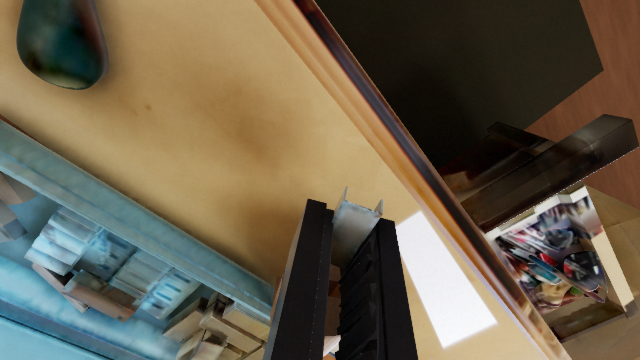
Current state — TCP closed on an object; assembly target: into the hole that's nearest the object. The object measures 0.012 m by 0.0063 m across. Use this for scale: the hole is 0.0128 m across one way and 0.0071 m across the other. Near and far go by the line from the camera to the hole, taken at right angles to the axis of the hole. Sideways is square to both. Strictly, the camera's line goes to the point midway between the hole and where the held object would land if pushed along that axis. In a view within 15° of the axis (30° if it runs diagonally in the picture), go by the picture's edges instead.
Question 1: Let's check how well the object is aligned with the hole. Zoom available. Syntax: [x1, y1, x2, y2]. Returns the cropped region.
[280, 180, 420, 320]
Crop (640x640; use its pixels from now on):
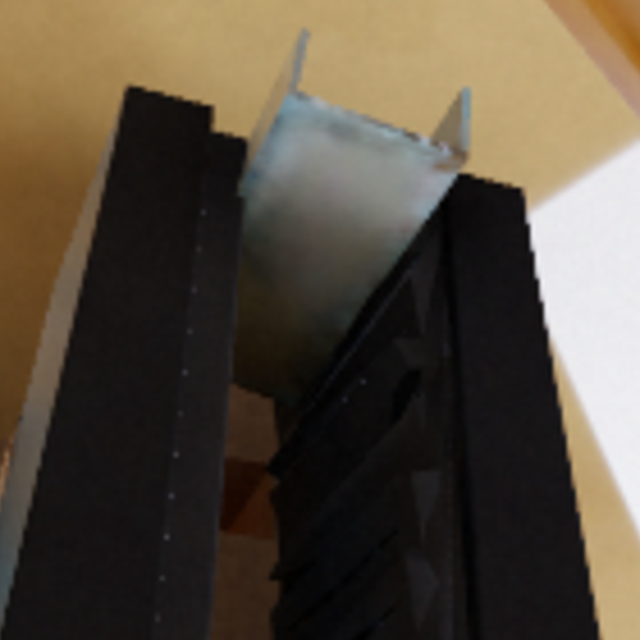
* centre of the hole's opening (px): (207, 490)
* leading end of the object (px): (231, 349)
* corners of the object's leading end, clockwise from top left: (172, 293), (304, 341), (294, 407), (154, 357)
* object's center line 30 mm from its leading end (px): (365, 121)
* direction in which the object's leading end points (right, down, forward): [-0.26, 0.70, 0.66]
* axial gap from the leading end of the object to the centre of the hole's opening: 19 mm
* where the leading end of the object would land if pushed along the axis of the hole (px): (175, 450)
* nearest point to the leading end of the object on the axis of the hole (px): (268, 391)
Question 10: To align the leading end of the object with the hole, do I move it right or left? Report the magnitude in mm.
right, 4 mm
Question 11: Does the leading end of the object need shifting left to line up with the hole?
no
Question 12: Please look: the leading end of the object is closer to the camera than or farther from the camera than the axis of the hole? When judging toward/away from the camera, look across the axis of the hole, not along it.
farther
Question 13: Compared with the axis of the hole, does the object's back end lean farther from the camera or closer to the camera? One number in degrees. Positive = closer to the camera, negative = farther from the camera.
0
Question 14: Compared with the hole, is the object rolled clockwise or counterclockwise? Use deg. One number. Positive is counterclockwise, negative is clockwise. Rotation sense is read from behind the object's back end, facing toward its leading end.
-10
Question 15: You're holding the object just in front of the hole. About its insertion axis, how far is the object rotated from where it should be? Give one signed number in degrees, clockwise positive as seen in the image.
+10°
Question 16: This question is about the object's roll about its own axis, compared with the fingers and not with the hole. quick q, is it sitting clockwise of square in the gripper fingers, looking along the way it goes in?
yes
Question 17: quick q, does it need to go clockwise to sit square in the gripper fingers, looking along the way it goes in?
no
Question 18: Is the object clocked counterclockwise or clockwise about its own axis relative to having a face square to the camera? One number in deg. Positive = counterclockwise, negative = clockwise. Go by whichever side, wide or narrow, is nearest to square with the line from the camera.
+16
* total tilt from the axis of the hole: 1 deg
